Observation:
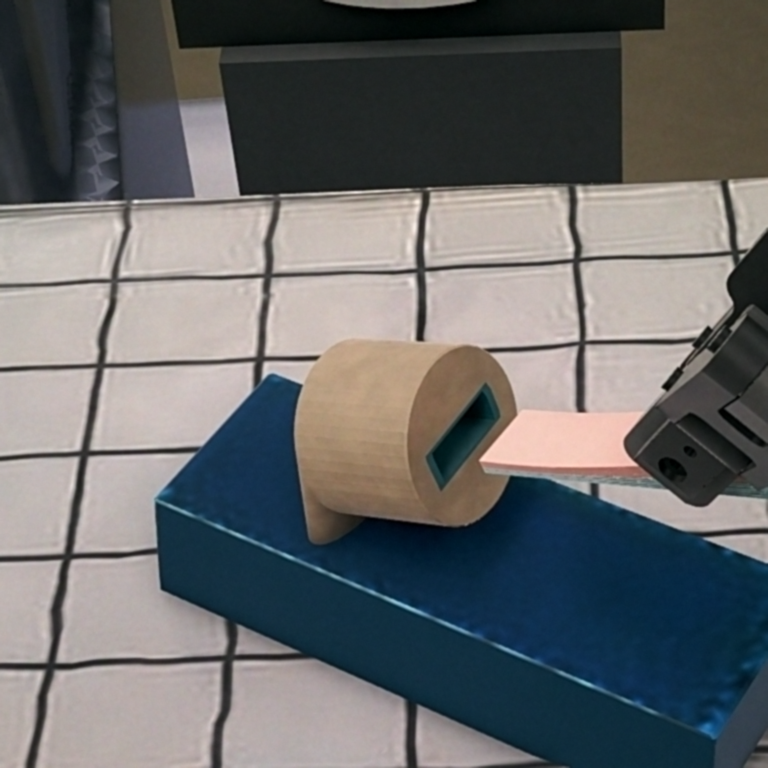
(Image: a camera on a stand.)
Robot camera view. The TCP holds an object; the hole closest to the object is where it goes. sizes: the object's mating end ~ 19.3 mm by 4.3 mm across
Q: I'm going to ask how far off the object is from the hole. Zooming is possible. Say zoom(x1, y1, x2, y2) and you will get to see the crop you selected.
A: zoom(400, 320, 730, 650)
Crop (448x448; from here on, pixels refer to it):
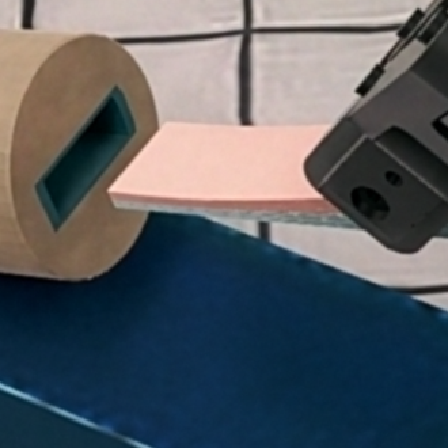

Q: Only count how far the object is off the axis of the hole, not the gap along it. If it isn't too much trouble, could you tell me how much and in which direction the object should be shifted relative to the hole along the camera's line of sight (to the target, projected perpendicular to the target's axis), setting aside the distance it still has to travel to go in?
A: 8.7 mm away from the camera

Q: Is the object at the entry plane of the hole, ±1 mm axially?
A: no
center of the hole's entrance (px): (87,157)
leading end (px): (140,164)
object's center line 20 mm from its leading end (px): (235,166)
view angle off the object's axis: 51°

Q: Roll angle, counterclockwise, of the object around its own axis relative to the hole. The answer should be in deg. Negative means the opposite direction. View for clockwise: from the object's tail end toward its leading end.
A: -1

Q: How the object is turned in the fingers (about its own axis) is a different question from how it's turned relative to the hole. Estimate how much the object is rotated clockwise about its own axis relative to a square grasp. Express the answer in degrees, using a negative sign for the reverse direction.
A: 0
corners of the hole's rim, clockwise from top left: (113,94), (130,133), (60,220), (42,181)
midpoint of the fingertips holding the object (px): (419,130)
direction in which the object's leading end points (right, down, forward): [-0.74, 0.00, 0.68]
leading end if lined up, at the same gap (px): (171,164)
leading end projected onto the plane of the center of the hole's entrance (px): (56,156)

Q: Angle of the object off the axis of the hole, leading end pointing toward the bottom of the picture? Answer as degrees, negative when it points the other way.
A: +3

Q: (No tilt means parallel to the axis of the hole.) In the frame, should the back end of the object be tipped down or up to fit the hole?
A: down
